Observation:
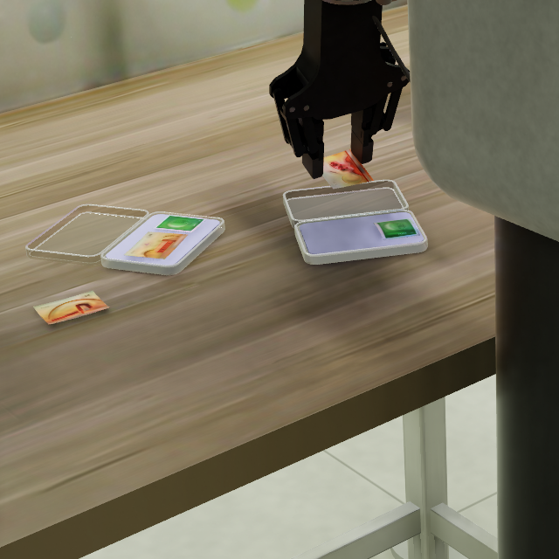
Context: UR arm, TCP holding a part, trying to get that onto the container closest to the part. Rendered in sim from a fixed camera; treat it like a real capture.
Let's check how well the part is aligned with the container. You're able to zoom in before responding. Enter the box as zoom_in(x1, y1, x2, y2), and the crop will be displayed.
zoom_in(220, 20, 480, 280)
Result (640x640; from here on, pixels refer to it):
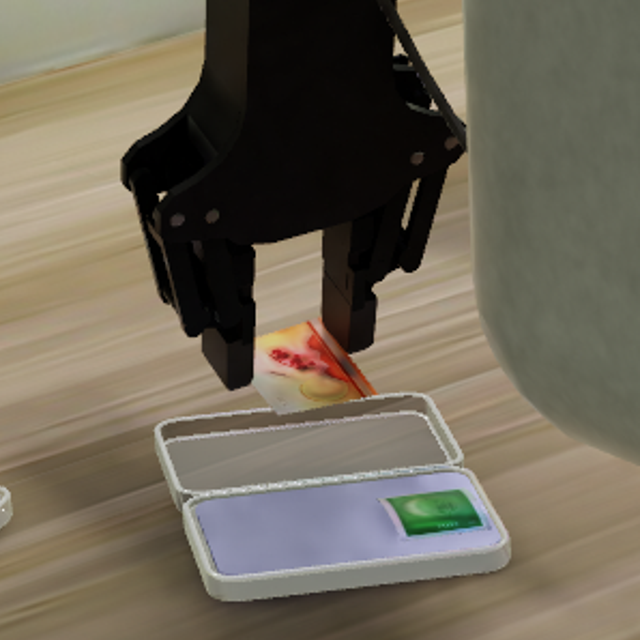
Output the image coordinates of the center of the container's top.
x=324, y=482
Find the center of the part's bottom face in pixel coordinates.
x=300, y=371
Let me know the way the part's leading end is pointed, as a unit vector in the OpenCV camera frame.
[0.05, 0.79, 0.62]
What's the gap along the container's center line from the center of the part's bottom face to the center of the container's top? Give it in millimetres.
28.3 mm
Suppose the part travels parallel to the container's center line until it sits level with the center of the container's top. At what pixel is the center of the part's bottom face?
x=305, y=465
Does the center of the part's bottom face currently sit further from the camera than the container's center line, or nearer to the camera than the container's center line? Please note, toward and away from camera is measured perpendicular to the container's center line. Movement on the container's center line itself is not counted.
further
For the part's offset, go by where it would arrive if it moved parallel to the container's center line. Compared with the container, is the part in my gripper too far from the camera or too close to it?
It's too far from the camera.
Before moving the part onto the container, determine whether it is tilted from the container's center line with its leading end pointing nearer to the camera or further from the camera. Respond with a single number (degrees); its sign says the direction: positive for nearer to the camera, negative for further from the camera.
-13
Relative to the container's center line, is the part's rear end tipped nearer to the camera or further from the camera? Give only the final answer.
nearer
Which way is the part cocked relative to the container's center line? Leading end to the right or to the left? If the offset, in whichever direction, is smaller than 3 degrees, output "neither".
neither
